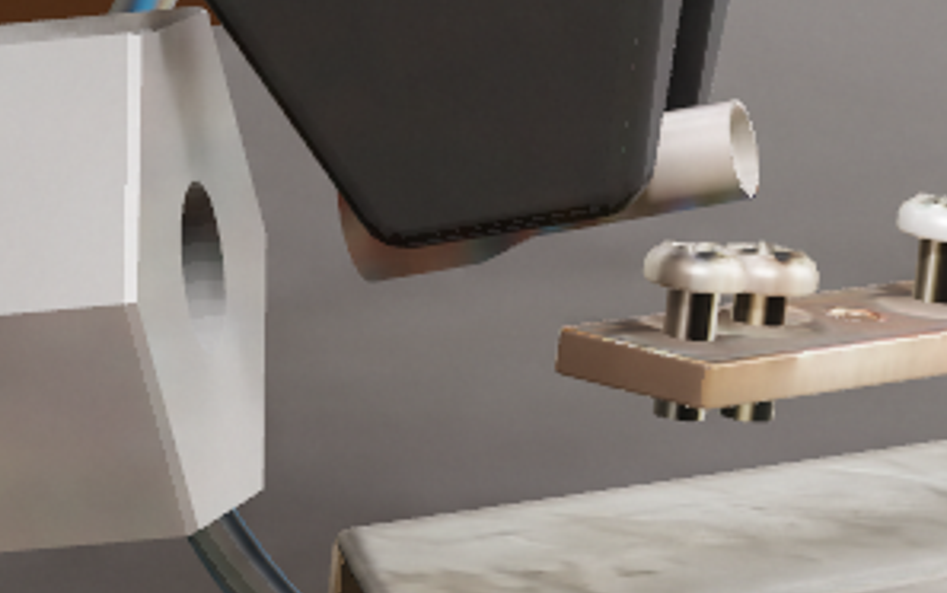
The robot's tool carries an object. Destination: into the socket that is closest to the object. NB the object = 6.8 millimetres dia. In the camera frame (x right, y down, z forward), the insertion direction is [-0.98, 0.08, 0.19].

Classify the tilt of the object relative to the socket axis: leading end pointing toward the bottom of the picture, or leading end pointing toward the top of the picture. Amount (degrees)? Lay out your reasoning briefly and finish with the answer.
Leading end at x=360, y=216
20 mm back along its center line: x=731, y=151
If it were straight, that would be at x=742, y=181
The difference has a component of 31.0 px toward the top of the picture
At about 19.72 px/mm, that's 31.0 / 19.72 = 1.6 mm
Its rear end leans asin(1.6 / 20) = 5° that way, so its leading end points toward the bottom of the picture
Final answer: 5 degrees down
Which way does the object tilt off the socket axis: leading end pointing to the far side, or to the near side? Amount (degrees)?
5 degrees to the far side
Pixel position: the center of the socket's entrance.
x=203, y=267
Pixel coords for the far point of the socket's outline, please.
x=223, y=265
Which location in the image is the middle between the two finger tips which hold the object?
x=536, y=214
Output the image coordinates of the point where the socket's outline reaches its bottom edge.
x=211, y=354
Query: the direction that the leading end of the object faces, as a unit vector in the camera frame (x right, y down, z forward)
[-0.95, 0.15, 0.28]
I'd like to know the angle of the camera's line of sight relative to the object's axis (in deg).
72
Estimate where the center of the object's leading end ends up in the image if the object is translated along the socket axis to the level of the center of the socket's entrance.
x=198, y=231
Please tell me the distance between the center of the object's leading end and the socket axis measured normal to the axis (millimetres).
1.9
